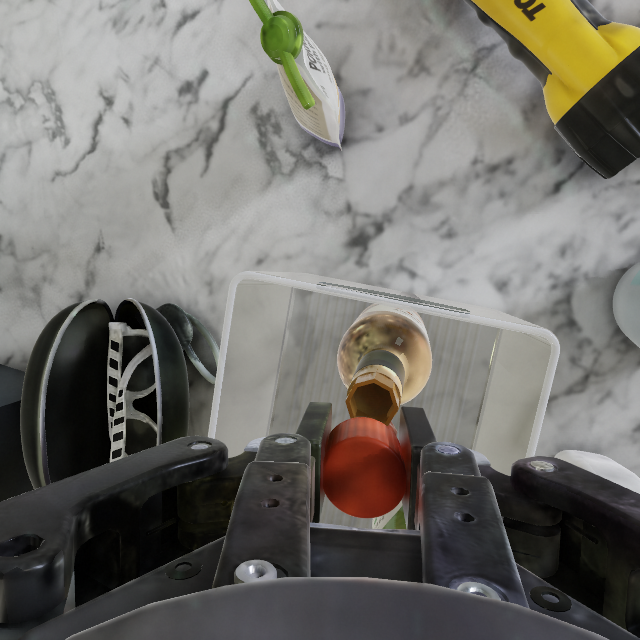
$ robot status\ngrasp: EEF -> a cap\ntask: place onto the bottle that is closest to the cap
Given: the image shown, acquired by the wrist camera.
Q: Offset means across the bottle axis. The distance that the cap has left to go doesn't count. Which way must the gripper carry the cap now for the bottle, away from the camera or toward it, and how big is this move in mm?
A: Toward the camera, 5.9 mm.
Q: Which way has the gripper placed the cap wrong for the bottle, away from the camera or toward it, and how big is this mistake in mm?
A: Away from the camera, 5.9 mm.
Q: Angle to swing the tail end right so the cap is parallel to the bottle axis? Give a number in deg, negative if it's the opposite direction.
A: -6.2
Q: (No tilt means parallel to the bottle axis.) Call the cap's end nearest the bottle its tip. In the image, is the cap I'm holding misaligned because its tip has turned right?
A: No
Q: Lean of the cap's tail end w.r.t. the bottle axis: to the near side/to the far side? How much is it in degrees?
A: 0.4 degrees to the far side
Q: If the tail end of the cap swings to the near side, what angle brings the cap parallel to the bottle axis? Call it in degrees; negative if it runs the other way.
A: 0.4
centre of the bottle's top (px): (371, 404)
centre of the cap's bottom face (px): (363, 453)
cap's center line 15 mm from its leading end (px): (363, 475)
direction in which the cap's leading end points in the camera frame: [0.07, -0.14, 0.99]
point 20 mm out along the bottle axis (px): (366, 421)
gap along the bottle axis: 32.2 mm
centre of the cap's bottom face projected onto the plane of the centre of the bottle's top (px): (371, 421)
